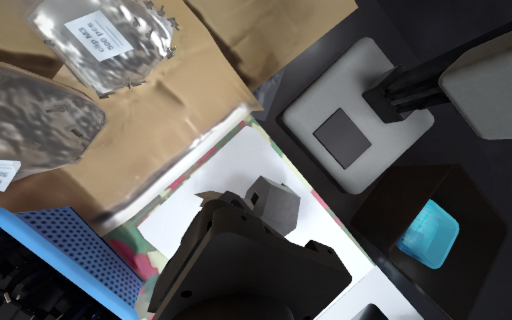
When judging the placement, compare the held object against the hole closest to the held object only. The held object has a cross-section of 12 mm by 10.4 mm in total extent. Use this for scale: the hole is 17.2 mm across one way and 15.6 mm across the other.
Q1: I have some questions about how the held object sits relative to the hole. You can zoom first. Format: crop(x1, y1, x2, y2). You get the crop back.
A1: crop(200, 160, 300, 260)
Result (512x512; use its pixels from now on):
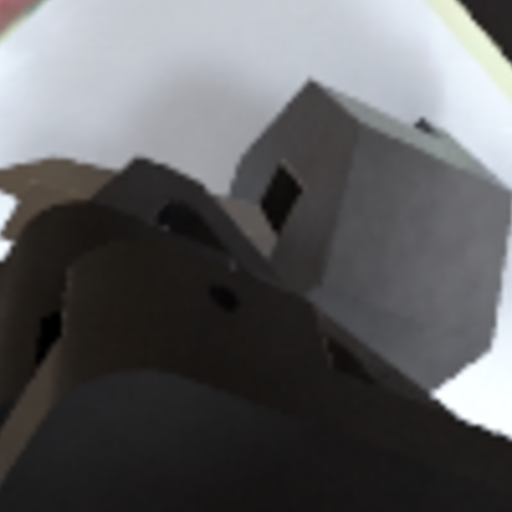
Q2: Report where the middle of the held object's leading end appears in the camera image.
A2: (253, 245)
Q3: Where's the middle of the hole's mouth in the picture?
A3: (272, 211)
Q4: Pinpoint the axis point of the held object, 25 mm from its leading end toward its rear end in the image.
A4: (146, 222)
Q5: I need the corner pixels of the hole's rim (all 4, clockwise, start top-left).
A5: (281, 160), (303, 189), (262, 266), (244, 232)
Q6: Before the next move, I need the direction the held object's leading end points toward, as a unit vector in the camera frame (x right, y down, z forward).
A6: [0.76, 0.32, 0.56]
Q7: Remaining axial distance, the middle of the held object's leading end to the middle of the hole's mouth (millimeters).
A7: 2 mm
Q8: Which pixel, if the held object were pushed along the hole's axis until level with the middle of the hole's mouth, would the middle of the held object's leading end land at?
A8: (264, 249)
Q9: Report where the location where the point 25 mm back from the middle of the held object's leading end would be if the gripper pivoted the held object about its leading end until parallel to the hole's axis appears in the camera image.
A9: (140, 202)
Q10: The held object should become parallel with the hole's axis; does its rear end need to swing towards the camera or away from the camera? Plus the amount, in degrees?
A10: 13 degrees away
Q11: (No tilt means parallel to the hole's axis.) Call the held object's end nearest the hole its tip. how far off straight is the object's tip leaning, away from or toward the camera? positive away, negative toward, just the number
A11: +13°
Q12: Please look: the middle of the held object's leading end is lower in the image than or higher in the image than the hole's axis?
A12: lower
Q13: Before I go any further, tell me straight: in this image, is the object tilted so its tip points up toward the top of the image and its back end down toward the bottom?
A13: Yes
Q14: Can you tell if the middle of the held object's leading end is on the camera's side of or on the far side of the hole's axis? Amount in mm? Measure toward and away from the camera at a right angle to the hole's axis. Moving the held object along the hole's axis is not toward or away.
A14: Unclear from this view: somewhere between 11 mm to the camera's side and 0 mm. I'd look again from closer, or from another side.
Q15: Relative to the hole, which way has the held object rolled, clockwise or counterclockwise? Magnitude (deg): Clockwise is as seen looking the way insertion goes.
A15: Hard to tell from this view: somewhere between 37 degrees clockwise and 2 degrees counterclockwise. I'd look again from closer, or from another side.
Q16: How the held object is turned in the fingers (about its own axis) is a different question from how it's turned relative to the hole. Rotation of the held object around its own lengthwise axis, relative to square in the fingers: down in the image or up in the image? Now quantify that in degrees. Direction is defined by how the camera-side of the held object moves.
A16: Hard to tell from this view: probably between 22 degrees up and 17 degrees down. I'd look again from closer, or from another side.
